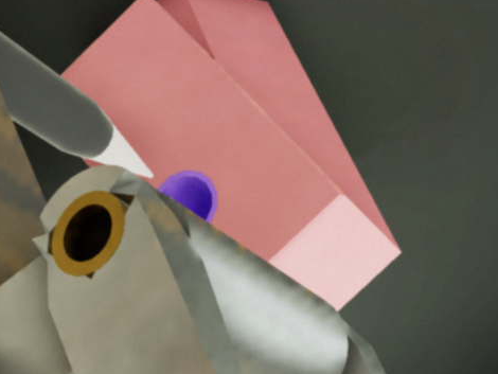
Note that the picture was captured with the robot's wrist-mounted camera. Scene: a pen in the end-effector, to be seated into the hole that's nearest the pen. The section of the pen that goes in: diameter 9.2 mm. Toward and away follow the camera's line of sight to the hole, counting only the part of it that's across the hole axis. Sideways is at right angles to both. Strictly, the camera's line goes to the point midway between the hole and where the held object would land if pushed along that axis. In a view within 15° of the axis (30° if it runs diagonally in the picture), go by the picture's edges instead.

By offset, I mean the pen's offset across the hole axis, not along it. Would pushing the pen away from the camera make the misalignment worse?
No

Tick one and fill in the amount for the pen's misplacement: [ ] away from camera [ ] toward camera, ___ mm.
Toward camera, 2.3 mm

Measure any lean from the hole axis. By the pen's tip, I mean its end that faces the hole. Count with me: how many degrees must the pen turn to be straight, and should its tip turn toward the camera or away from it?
11.5 degrees, away from the camera.

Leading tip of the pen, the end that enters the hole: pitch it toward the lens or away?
Away
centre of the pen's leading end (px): (151, 176)
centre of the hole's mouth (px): (184, 204)
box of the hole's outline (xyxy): [157, 176, 211, 232]
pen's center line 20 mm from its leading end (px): (74, 123)
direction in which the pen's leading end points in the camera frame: [0.61, 0.40, 0.69]
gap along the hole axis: 17.4 mm
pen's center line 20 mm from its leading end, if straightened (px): (93, 132)
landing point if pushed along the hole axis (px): (195, 209)
